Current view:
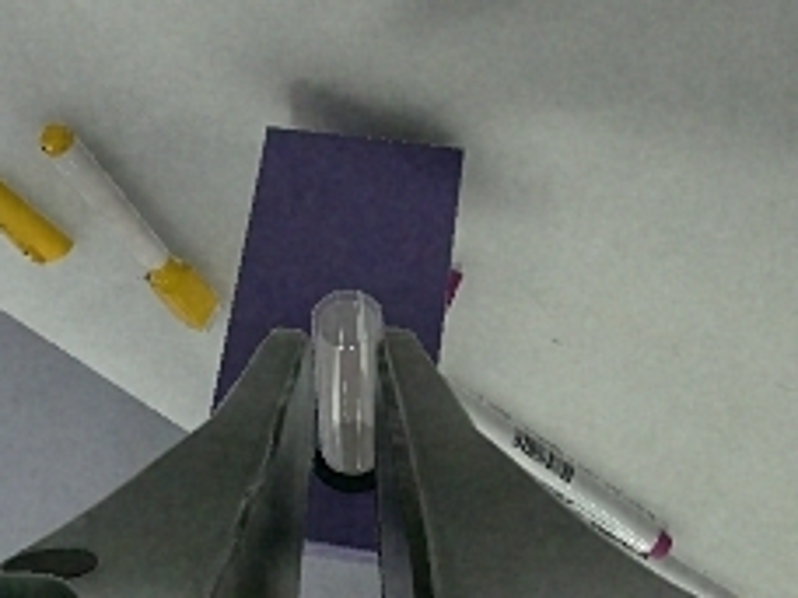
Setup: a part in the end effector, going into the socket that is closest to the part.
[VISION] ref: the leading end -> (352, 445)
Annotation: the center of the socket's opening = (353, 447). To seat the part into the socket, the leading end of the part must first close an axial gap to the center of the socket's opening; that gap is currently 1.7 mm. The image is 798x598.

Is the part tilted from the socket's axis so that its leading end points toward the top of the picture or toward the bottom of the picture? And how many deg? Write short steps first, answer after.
Leading end at (352, 445)
30 mm back along its center line: (347, 338)
If it were straight, that would be at (348, 396)
The difference has a component of 60.4 px toward the top of the picture
At about 7.41 px/mm, that's 60.4 / 7.41 = 8.2 mm
Its tail end leans asin(8.2 / 30) = 16° that way, so its leading end points toward the bottom of the picture
So: down, 16°

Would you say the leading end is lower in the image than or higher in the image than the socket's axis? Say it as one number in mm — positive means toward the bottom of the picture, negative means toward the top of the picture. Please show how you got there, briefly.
Leading end at (352, 445), socket at (353, 447)
Gap along the axis ≈ 1.7 mm
Pushed straight in, it lands at (352, 447)
Its miss has a component of 0.3 px toward the bottom of the picture
Scale that way ≈ 6.4 px/mm
Offset = 0.3 / 6.4 = 0.0 mm
So: 0.0
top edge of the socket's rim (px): (351, 401)
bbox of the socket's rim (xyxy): [306, 401, 399, 493]
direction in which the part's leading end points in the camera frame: [0.07, 0.62, 0.78]
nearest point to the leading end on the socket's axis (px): (352, 444)
